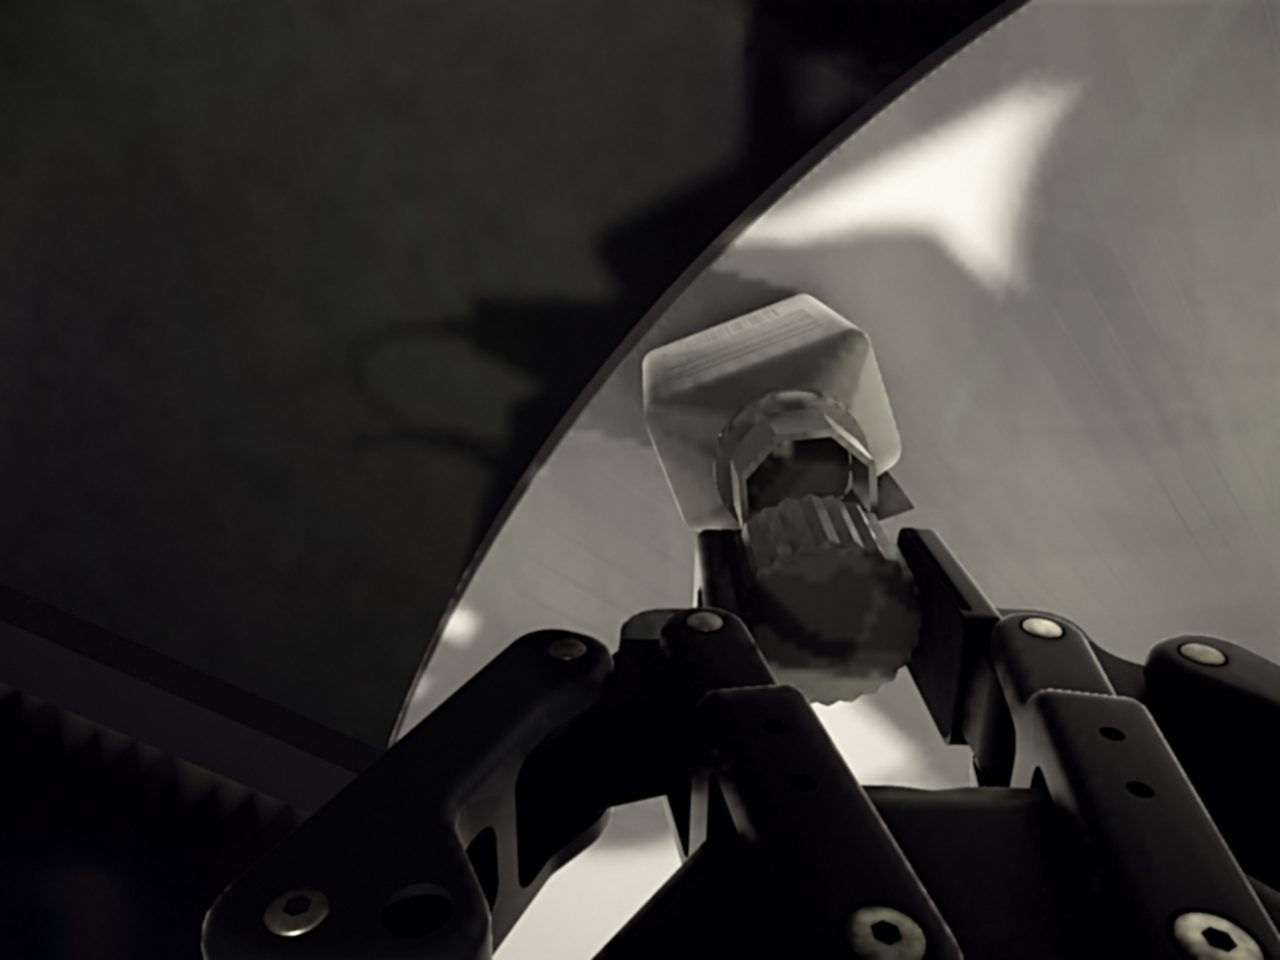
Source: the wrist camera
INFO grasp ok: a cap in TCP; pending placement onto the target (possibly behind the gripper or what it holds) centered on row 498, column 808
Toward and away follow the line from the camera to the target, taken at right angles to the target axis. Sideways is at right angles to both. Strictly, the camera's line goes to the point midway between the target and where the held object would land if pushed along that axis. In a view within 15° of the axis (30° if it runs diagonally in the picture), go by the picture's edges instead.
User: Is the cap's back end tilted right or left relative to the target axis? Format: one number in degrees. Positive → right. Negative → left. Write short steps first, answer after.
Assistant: Leading end at (809, 575)
10 mm back along its center line: (819, 602)
If it were straight, that would be at (819, 598)
The difference has a component of 2.0 px left
At about 5.73 px/mm, that's 2.0 / 5.73 = 0.3 mm
Its back end leans asin(0.3 / 10) = 2° that way, so its leading end points right
Answer: -2
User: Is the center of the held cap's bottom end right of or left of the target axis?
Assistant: left
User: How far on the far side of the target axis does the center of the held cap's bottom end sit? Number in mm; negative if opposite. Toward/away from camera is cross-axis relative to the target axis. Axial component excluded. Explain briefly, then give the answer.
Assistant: Leading end at (809, 575), target at (808, 498)
Gap along the axis ≈ 5.4 mm
Pushed straight on, it lands at (804, 563)
Its miss has a component of 57.6 px away from the camera
Scale that way ≈ 4.86 px/mm
Offset = 57.6 / 4.86 = 11.9 mm
Answer: 11.9
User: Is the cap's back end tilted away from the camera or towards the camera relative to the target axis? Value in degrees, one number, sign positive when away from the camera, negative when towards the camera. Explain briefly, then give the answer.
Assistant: Leading end at (809, 575)
10 mm back along its center line: (819, 602)
If it were straight, that would be at (819, 598)
The difference has a component of 3.2 px away from the camera
At about 5.12 px/mm, that's 3.2 / 5.12 = 0.6 mm
Its back end leans asin(0.6 / 10) = 3° that way, so its leading end points towards the camera
Answer: 3
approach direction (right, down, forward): [0.00, -0.31, 0.95]
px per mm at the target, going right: 5.4
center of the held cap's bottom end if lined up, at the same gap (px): (813, 508)
